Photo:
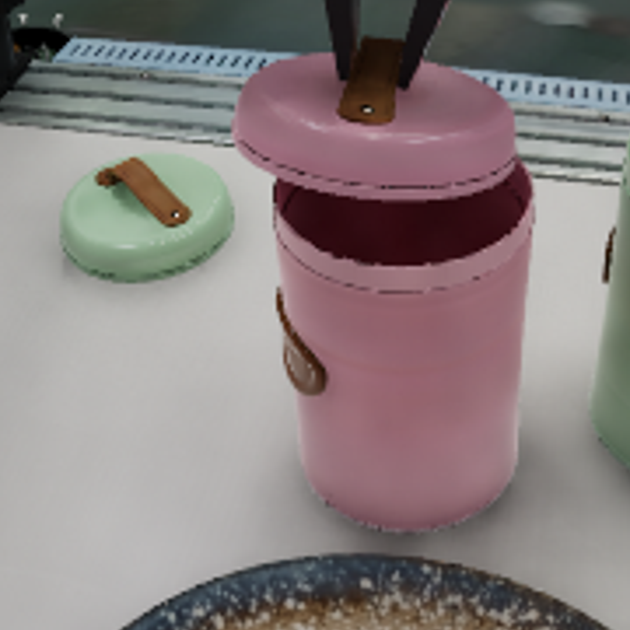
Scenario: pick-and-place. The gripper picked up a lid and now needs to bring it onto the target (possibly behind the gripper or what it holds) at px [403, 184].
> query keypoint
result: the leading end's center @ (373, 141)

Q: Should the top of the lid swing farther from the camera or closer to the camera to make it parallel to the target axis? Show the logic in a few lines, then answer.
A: If it were straight, the lid would be seen about 57° from end-on
It's seen about 69° from end-on
Its top leans 69 - 57 = 12° farther from the camera, so its leading end points closer to the camera
=> closer
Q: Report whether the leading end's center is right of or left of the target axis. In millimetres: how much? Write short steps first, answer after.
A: Leading end at (373, 141), target at (403, 184)
Gap along the axis ≈ 14.7 mm
Pushed straight on, it lands at (374, 172)
Its miss has a component of 28.5 px left
Scale that way ≈ 2.51 px/mm
Offset = 28.5 / 2.51 = 11.4 mm
=> left, 11.4 mm
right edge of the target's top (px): (534, 182)
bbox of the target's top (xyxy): [272, 115, 534, 268]
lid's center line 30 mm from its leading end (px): (381, 69)
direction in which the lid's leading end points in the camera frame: [-0.16, 0.91, 0.37]
